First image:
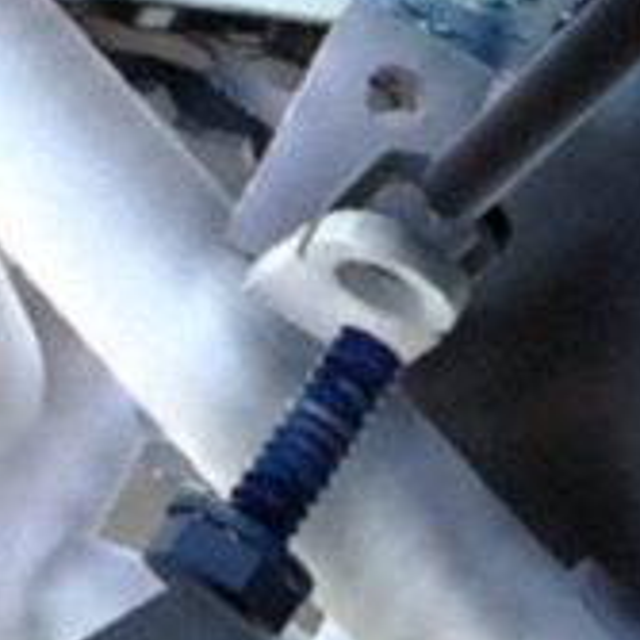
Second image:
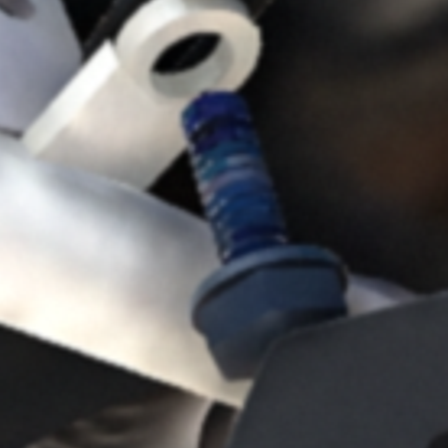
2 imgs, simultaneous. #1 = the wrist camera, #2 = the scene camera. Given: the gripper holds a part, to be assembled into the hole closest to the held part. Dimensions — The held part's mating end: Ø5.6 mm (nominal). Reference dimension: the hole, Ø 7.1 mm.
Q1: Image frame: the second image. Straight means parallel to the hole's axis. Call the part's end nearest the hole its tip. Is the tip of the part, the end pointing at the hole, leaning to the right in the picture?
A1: Yes
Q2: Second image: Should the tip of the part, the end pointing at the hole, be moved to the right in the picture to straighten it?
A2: No
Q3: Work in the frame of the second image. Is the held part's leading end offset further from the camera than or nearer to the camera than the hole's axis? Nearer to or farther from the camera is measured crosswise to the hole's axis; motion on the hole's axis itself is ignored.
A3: further
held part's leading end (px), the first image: [371, 349]
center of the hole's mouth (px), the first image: [379, 289]
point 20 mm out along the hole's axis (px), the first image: [260, 524]
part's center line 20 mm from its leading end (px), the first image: [221, 577]
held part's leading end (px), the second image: [214, 115]
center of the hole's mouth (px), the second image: [193, 65]
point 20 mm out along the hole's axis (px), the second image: [290, 258]
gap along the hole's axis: 4 mm
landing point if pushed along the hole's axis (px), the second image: [198, 82]
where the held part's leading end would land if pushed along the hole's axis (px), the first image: [393, 306]
